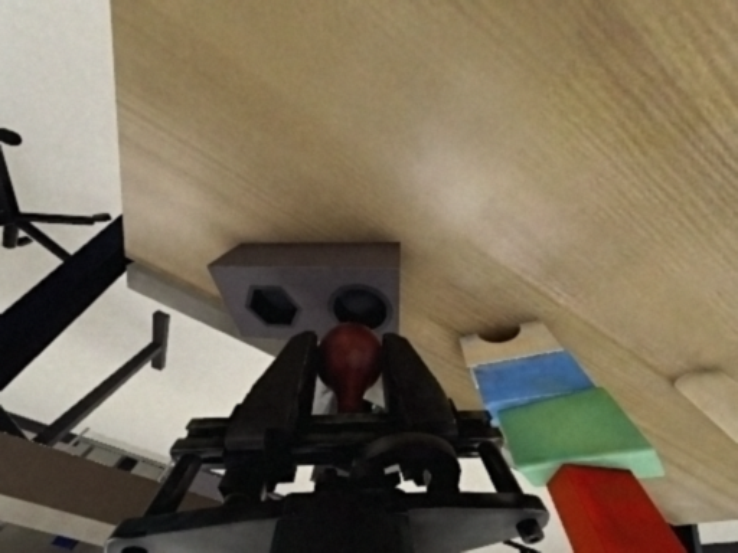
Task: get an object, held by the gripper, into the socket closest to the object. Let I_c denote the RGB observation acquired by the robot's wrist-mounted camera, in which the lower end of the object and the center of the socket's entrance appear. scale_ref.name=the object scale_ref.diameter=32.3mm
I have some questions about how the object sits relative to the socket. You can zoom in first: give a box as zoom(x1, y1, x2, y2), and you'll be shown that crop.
zoom(240, 260, 450, 470)
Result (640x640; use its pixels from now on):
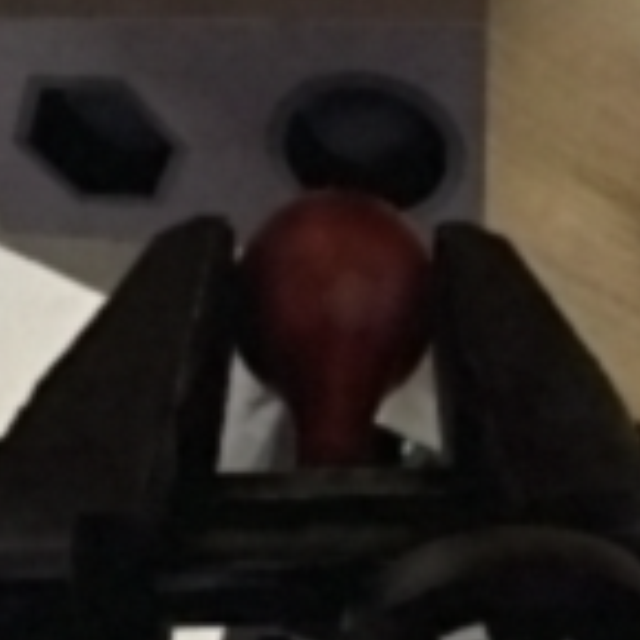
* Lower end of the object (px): (335, 257)
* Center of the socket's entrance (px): (364, 155)
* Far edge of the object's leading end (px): (322, 322)
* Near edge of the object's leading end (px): (350, 185)
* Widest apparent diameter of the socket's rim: 166 px
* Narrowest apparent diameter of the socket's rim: 125 px
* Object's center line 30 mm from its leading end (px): (333, 412)
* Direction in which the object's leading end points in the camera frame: [-0.07, -0.38, 0.92]
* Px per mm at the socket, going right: 4.8
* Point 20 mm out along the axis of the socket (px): (347, 226)
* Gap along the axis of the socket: 30 mm
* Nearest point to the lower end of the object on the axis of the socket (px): (336, 269)
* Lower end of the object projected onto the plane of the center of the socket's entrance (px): (363, 143)

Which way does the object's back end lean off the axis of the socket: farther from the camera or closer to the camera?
Closer

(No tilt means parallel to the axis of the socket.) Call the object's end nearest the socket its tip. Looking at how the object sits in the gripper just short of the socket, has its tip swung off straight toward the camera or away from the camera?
Its tip has swung 11° away from the camera.

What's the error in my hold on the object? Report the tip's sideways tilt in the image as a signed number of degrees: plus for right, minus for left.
-9°

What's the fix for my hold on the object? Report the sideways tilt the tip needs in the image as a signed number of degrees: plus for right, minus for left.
9°
